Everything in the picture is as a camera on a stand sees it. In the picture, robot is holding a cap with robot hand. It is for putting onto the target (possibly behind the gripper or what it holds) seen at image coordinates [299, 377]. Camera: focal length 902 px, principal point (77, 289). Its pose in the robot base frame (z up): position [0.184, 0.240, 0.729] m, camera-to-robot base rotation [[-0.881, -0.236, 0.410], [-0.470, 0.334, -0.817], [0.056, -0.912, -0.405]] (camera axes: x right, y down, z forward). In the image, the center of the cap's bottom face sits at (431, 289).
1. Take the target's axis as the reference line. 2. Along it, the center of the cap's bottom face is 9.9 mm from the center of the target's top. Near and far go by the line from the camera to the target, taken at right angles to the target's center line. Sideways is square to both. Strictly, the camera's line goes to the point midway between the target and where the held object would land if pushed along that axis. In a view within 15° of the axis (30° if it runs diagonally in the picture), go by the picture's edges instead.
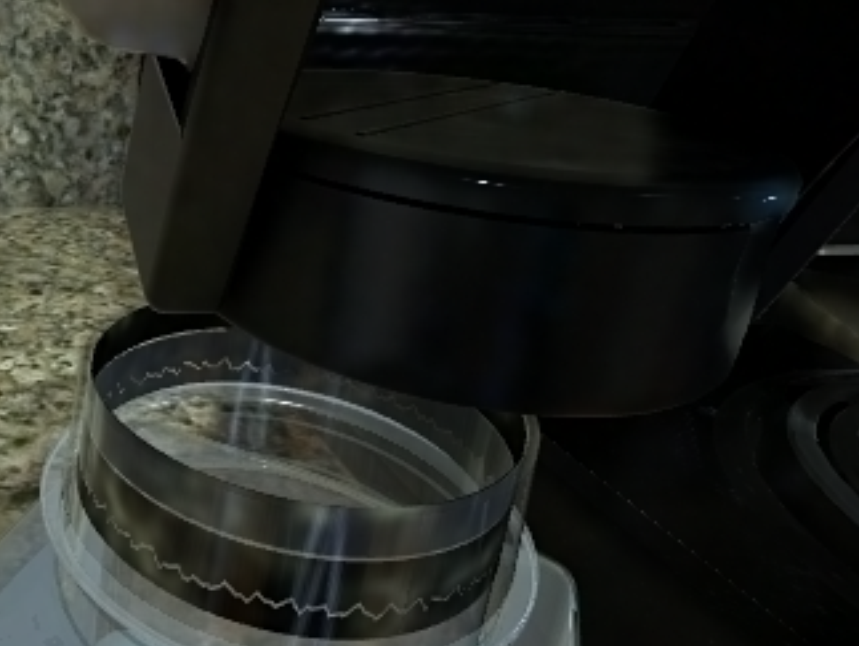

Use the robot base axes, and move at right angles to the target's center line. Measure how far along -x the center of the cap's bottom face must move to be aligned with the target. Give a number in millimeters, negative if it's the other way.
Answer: -10.5
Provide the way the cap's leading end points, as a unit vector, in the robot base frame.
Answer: [0.00, 0.03, -1.00]
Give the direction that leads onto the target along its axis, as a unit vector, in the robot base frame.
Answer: [0.00, 0.00, -1.00]
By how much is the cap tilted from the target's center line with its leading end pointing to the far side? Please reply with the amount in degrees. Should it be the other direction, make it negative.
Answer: -1.5
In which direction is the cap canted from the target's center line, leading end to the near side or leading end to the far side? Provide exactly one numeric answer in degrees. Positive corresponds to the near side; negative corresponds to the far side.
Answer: +1.5
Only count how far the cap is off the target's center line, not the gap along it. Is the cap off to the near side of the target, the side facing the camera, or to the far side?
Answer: far
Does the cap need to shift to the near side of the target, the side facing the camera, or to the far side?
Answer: near
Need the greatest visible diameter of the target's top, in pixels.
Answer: 470
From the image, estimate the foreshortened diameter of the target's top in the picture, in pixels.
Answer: 216
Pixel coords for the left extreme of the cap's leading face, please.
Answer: (187, 245)
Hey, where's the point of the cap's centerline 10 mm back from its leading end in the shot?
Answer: (451, 201)
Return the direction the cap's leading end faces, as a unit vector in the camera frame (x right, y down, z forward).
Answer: [-0.06, 0.92, 0.38]
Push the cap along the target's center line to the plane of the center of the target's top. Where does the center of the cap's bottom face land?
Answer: (412, 369)
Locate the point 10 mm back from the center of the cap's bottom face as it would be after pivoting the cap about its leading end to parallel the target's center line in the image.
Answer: (451, 202)
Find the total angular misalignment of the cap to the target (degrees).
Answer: 1.5
